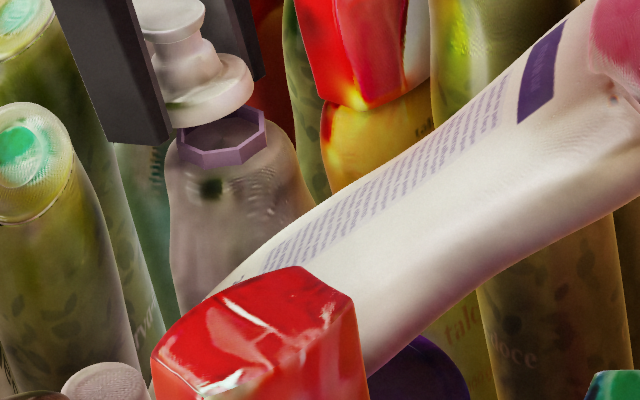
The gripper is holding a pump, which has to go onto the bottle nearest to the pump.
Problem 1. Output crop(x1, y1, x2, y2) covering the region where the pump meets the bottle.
crop(110, 0, 340, 230)
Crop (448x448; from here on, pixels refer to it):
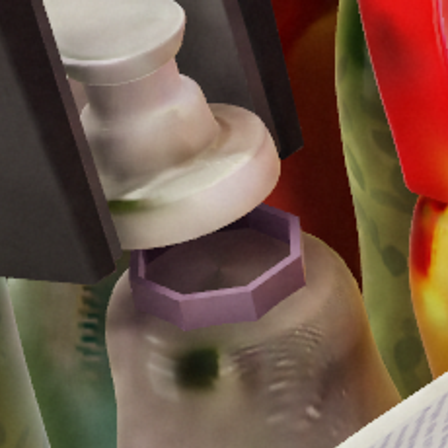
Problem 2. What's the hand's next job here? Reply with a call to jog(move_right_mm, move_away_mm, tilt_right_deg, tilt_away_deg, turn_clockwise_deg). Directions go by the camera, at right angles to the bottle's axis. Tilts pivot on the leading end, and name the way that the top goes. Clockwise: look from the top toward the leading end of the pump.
jog(3.7, -4.7, 6, -6, 0)
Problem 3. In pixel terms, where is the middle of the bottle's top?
[213, 248]
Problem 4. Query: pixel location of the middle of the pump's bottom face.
[176, 197]
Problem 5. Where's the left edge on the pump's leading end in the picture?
[71, 228]
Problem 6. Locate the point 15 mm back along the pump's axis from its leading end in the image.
[146, 105]
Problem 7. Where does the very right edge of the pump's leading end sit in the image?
[281, 166]
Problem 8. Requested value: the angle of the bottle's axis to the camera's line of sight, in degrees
58
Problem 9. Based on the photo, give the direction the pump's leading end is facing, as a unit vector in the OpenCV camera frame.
[0.24, 0.84, 0.49]
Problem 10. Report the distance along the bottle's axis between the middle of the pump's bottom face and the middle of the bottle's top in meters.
0.0066 m
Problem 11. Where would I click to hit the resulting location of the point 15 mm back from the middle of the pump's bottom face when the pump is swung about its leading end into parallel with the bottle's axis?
[158, 107]
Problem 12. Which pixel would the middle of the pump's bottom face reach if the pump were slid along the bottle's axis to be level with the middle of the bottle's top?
[184, 236]
